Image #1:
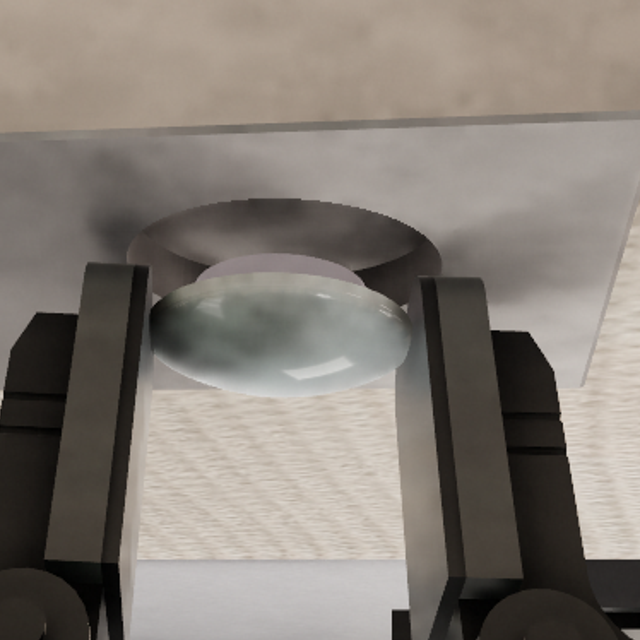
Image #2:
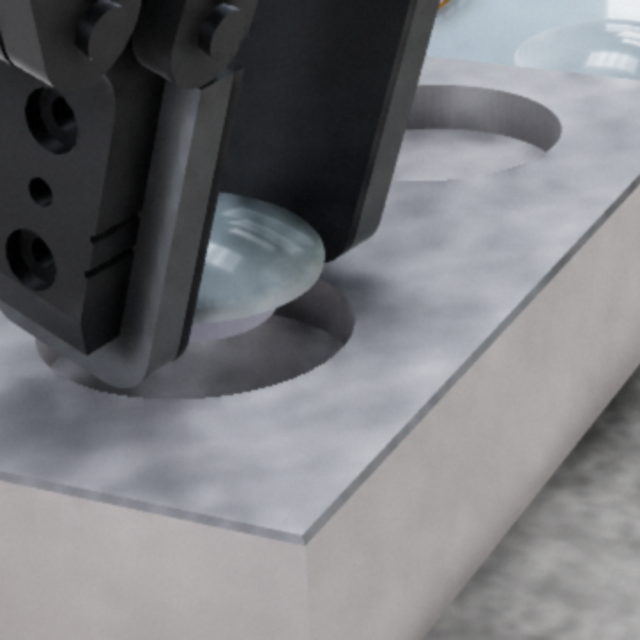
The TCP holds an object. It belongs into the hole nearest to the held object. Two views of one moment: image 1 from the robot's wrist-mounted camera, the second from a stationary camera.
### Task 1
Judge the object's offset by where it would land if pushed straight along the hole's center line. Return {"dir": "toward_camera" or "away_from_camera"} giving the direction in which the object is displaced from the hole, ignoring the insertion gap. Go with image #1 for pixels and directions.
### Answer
{"dir": "away_from_camera"}

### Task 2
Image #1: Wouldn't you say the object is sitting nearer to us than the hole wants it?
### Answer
No

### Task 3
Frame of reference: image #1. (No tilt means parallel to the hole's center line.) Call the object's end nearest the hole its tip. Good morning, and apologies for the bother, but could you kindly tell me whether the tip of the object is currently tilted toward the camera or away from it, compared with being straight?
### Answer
Away

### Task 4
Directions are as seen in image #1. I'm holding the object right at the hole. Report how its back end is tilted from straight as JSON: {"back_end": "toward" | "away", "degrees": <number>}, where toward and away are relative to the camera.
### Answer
{"back_end": "toward", "degrees": 3}
